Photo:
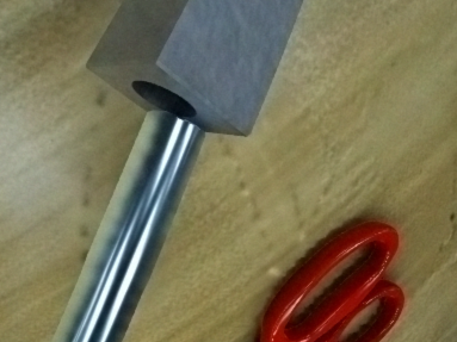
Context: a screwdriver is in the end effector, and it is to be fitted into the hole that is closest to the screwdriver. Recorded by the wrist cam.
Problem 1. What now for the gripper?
Swing the screwdriver's rear end 4.1 degrees to the left, pivoting on its leading end. Move the screwdriver 4 mm to the left and 6 mm toward the viewer. Then slide it straight in.
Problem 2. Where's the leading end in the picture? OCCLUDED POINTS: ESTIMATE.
[177, 122]
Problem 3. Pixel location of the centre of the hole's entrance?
[163, 99]
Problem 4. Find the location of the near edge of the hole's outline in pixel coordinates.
[167, 89]
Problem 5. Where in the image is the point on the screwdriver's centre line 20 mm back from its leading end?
[132, 230]
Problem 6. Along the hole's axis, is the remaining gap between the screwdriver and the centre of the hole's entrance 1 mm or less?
yes
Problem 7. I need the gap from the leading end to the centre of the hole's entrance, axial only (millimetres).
1
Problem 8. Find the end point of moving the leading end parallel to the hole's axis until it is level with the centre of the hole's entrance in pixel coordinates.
[179, 118]
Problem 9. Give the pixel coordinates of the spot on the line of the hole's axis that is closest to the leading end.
[161, 104]
